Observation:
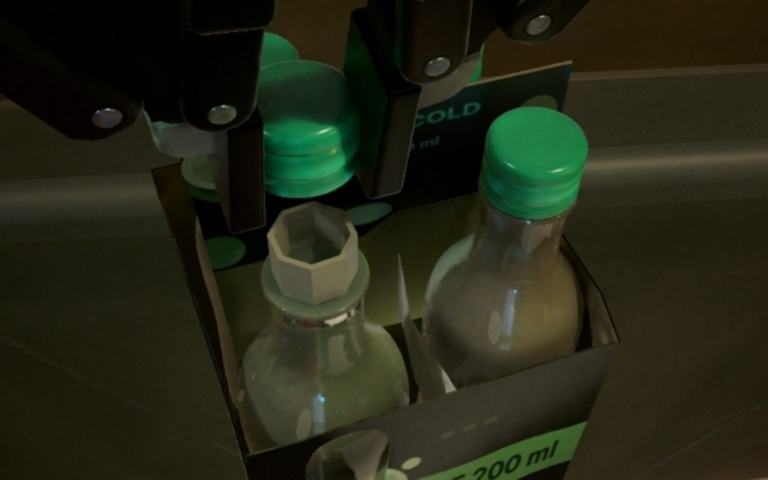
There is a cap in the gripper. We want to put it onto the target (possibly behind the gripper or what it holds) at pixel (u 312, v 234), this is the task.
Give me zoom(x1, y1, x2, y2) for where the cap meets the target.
zoom(210, 70, 460, 320)
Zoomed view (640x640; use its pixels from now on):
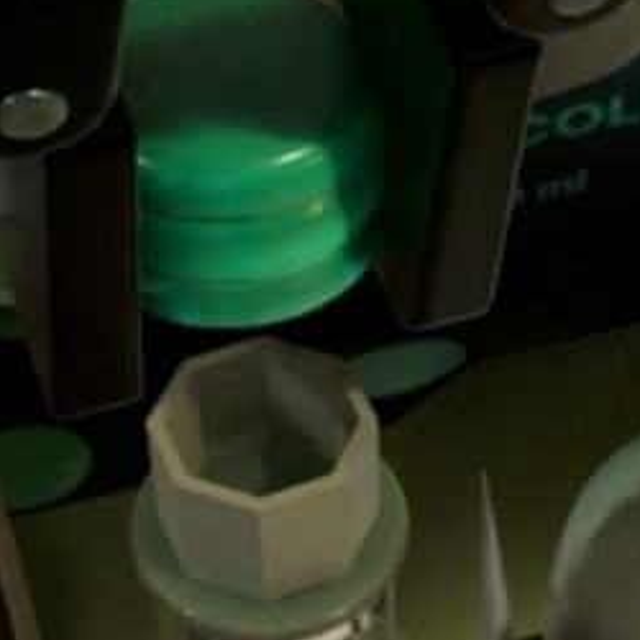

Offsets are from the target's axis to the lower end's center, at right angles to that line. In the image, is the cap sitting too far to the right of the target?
No

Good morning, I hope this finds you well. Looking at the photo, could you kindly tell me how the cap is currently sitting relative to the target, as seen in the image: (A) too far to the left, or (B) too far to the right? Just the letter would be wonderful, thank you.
A

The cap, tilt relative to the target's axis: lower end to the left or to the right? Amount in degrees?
1° right

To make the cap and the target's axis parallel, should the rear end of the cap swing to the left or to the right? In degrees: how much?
1° right

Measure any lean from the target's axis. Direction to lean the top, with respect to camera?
Toward the camera.

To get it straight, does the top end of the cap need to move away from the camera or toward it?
Toward

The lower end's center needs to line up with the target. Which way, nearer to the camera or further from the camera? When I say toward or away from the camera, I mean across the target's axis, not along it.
nearer

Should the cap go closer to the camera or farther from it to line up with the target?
Closer
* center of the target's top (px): [261, 420]
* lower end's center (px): [233, 221]
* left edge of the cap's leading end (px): [78, 231]
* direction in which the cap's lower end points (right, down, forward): [-0.01, 0.67, 0.75]
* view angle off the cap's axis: 47°
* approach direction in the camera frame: [-0.02, 0.64, 0.76]
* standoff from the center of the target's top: 21 mm
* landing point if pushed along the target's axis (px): [244, 387]
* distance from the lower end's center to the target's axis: 4 mm
